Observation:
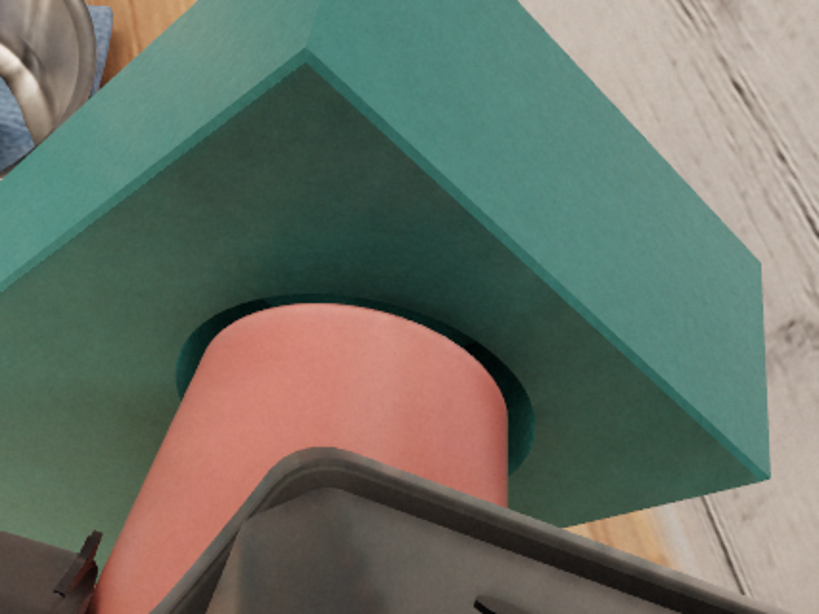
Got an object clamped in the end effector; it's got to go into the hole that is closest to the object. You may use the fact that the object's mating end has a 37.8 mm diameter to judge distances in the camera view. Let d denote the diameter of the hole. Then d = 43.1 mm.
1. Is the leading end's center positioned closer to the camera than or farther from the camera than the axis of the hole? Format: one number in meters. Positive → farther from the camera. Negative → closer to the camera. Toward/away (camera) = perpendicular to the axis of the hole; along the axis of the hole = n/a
-0.0133
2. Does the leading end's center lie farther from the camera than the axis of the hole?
no
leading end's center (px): (349, 400)
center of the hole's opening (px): (347, 412)
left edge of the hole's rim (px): (175, 375)
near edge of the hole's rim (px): (372, 299)
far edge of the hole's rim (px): (328, 498)
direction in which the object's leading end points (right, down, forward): [0.27, -0.80, 0.54]
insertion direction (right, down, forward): [0.26, -0.80, 0.54]
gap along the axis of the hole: 0.0074 m
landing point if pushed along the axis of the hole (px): (360, 347)
